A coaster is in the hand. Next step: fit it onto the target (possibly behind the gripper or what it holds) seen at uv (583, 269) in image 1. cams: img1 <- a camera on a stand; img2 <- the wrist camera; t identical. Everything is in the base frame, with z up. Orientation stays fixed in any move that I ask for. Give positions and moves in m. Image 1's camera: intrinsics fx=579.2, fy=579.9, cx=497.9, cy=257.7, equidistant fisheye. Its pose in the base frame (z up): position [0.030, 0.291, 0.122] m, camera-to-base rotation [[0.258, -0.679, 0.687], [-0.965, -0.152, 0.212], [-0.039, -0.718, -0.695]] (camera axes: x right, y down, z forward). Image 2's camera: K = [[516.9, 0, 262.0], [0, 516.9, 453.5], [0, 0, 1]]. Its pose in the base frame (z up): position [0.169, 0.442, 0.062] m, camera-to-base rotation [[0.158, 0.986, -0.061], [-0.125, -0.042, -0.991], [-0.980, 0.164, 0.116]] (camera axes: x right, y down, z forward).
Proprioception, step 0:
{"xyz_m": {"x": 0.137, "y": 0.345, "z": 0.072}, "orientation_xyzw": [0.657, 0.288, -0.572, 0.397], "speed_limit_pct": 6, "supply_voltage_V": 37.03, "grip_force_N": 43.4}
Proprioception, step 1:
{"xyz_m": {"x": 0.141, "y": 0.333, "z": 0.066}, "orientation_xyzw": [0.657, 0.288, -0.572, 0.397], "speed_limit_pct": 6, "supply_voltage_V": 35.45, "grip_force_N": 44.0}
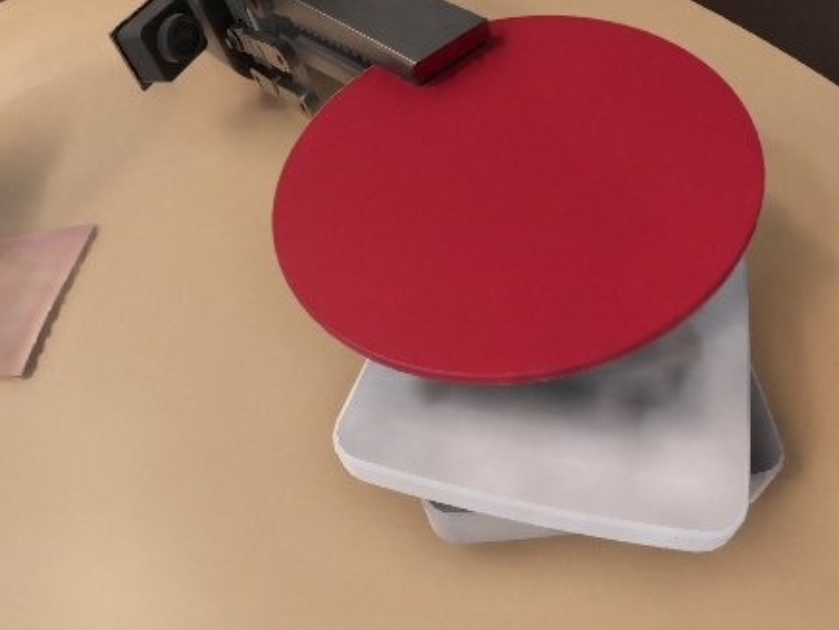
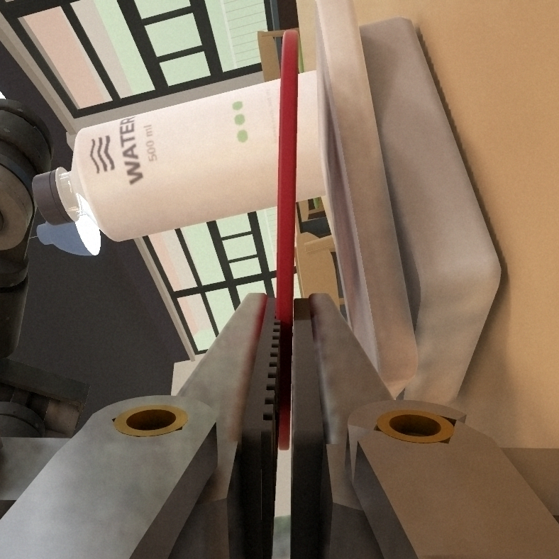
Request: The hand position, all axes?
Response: {"x": 0.141, "y": 0.333, "z": 0.066}

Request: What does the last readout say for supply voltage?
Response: 35.45 V
